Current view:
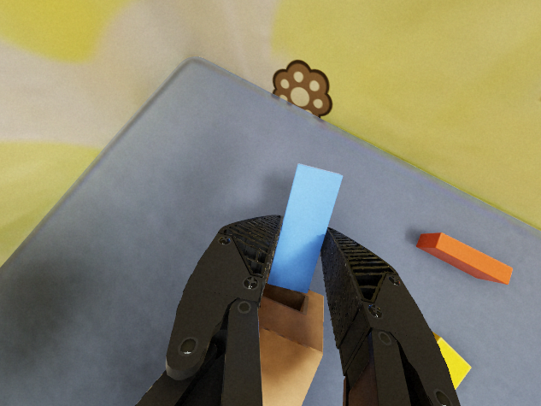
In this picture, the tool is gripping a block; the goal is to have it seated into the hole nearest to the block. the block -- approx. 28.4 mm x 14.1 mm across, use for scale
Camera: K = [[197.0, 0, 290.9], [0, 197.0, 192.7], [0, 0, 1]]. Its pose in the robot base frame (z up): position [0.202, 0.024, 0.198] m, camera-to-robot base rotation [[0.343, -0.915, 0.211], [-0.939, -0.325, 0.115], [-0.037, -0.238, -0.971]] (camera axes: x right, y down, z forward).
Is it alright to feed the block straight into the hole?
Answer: No. Swing the block's tail end 3° to the right, pivoting on its leading end. Roll it 8° clockwise, as seen from its tail end. Move the block 7 mm toward the viewer. Then push it straight in.
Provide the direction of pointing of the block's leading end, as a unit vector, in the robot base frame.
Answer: [-0.91, -0.06, -0.40]
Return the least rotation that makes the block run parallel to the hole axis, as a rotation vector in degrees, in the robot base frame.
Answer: [1, 0, -3]
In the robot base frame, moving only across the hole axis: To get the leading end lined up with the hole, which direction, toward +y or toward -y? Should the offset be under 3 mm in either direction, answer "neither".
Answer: neither
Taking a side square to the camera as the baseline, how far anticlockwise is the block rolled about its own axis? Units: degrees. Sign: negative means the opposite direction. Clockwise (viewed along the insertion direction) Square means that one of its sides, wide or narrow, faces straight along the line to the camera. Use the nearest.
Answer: 6
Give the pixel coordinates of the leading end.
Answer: [287, 282]
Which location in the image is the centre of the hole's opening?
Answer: [283, 295]
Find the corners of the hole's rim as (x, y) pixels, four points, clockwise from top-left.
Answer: [266, 280], [305, 296], [302, 312], [259, 294]
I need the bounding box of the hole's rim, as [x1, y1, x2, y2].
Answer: [259, 280, 305, 312]
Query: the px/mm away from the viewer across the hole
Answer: 1.0
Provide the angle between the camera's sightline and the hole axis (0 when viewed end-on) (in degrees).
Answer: 52°
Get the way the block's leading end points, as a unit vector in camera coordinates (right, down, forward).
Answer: [-0.24, 0.95, 0.19]
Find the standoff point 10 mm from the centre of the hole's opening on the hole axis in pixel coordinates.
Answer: [287, 282]
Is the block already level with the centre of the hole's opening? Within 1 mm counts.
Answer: No
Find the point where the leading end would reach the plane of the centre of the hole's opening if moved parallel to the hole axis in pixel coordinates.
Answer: [285, 288]
